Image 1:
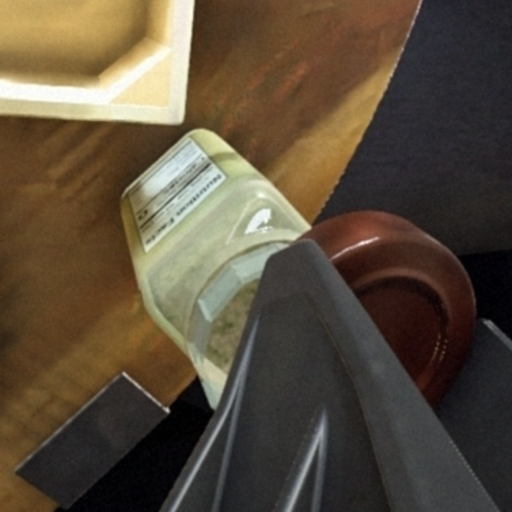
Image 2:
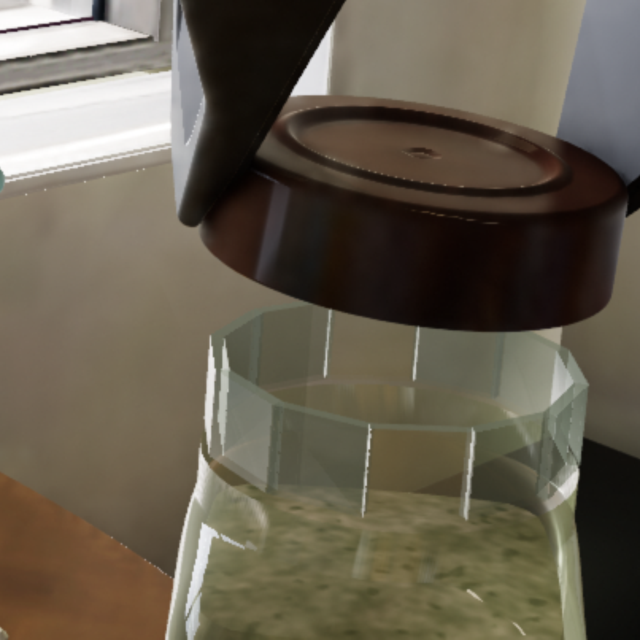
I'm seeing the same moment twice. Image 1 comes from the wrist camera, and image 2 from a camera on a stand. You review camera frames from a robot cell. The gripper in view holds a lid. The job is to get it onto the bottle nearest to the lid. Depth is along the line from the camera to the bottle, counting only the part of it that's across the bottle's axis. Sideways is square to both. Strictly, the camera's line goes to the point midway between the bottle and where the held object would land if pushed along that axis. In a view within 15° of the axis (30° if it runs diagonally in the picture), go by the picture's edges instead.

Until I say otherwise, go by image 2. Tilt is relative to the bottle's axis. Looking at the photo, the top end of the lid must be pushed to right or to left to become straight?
left
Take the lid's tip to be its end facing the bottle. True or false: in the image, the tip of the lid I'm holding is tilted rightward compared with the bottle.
False
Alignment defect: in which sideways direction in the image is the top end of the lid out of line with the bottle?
Right
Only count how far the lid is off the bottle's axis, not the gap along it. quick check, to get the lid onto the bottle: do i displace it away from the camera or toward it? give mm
toward the camera, 13.6 mm
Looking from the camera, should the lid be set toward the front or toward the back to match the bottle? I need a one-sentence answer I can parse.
It should be set toward the front.
